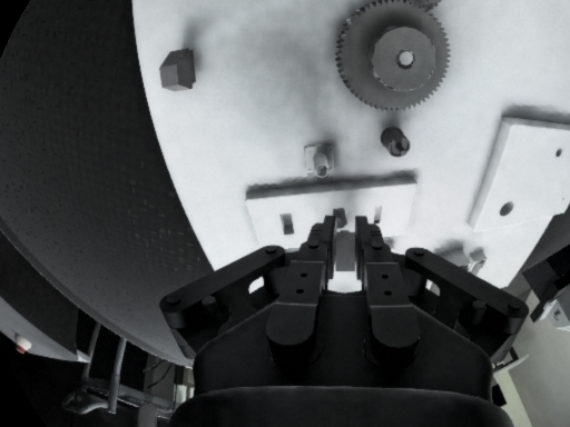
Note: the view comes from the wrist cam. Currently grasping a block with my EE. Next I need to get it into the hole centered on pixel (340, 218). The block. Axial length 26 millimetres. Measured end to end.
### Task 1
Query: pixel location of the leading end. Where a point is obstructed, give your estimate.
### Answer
(345, 241)

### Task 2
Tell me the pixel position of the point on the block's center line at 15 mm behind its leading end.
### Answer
(345, 249)

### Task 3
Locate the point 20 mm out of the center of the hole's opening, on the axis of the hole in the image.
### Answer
(345, 239)

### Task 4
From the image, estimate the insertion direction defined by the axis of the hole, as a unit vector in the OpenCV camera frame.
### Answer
[-0.19, -0.61, 0.77]

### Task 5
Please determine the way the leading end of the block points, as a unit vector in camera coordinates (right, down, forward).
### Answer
[-0.01, -0.19, 0.98]

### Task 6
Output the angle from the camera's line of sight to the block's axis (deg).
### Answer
20°

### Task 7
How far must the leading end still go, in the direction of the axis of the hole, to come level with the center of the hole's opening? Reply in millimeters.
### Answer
11 mm

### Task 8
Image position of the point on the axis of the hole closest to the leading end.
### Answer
(343, 229)

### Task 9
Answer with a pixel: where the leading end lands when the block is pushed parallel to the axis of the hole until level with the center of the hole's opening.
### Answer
(343, 230)

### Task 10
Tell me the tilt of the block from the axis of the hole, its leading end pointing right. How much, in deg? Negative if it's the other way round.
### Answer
+5

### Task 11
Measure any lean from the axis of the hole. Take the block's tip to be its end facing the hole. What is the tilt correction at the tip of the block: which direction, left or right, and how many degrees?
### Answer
Left, 5°

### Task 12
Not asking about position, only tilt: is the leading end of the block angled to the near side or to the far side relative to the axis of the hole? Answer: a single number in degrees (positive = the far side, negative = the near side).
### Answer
+28

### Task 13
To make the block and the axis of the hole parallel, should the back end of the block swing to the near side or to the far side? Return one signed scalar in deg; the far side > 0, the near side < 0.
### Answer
+28

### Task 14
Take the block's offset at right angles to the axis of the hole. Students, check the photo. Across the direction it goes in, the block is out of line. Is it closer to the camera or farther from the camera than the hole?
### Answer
Farther

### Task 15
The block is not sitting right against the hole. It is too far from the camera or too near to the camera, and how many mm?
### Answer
Too far from the camera, by 12 mm.

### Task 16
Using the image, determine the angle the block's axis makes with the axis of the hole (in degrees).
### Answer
29°
